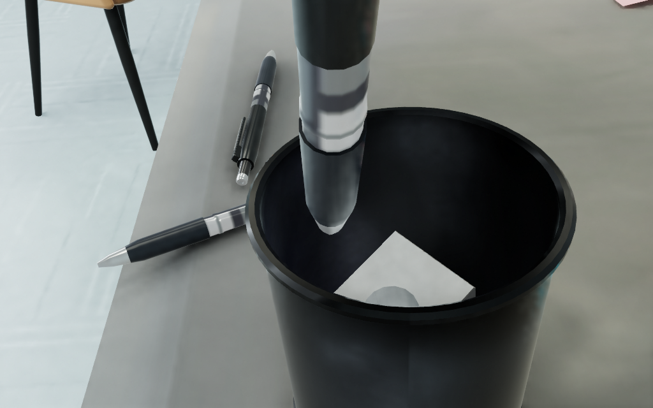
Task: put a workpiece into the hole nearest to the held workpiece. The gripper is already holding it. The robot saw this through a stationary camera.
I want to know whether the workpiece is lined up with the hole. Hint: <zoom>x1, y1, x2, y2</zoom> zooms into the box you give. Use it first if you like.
<zoom>240, 30, 580, 370</zoom>
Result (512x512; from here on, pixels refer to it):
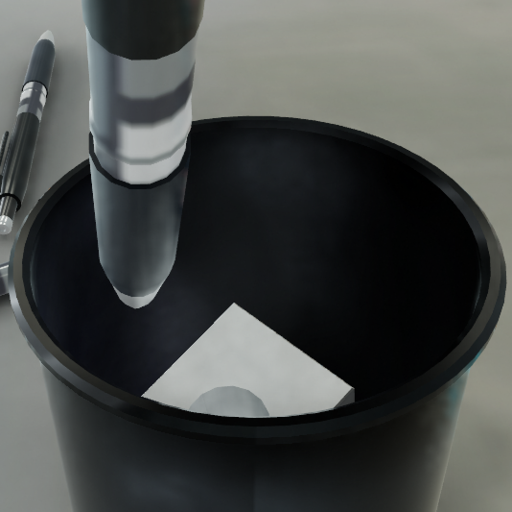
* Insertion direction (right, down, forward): [0.19, 0.55, 0.81]
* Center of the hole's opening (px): (227, 424)
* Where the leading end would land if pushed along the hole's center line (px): (176, 415)
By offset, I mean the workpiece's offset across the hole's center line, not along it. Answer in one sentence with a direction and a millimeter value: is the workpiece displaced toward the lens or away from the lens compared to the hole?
It is displaced 4.7 mm away from the lens.
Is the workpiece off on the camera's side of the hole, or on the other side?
the other side
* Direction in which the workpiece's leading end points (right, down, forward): [0.00, 0.36, 0.93]
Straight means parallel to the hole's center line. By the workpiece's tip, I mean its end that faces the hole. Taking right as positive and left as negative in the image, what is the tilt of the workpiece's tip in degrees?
-7°
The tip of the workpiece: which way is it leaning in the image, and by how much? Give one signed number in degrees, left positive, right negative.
7°
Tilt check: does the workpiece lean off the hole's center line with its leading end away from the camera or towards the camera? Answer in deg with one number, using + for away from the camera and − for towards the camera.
16
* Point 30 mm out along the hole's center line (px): (206, 345)
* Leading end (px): (136, 301)
